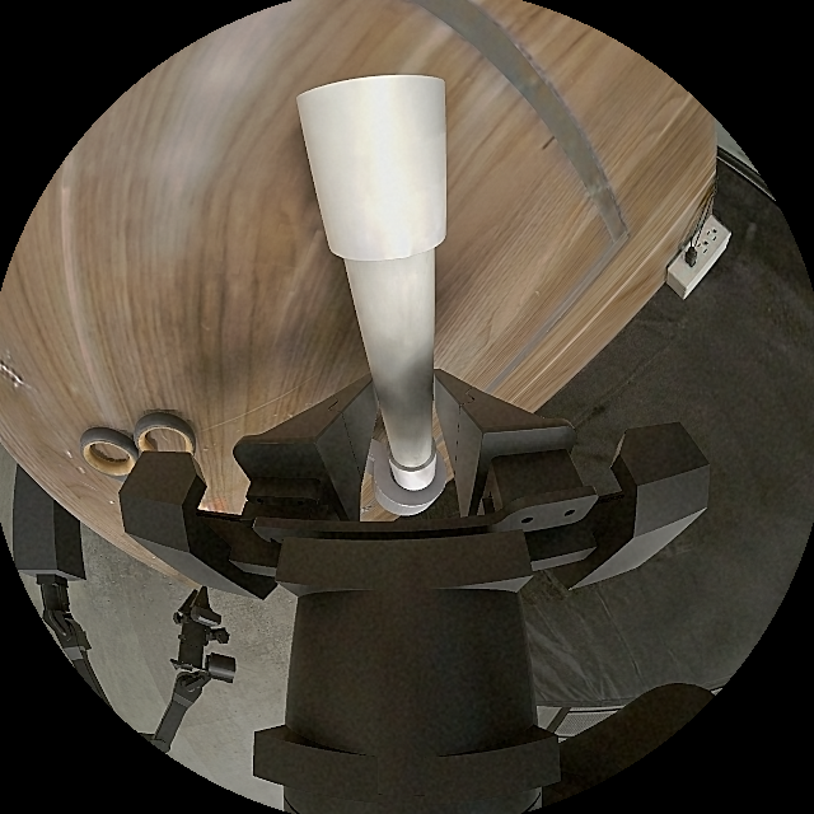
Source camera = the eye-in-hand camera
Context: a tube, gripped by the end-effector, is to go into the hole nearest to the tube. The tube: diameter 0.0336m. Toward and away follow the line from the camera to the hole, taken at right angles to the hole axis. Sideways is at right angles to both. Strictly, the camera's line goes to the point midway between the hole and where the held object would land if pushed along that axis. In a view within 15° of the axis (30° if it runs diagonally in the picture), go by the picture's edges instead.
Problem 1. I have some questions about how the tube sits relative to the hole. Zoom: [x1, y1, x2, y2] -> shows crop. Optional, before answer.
[340, 370, 500, 530]
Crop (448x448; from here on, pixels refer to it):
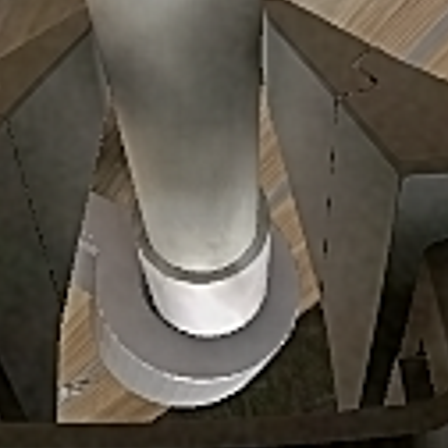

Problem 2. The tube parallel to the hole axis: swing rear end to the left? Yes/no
No

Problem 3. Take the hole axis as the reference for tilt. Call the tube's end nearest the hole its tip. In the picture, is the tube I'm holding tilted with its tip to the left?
No
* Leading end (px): [208, 280]
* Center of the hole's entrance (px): [199, 279]
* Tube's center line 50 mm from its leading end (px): [200, 208]
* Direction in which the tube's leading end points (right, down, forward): [0.06, 0.54, 0.84]

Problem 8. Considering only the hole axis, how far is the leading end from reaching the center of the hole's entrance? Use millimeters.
Hard to tell at this size: probably 0 to 18 mm. A closer look would help.
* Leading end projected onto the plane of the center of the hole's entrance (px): [206, 284]
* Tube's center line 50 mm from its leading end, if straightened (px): [243, 209]
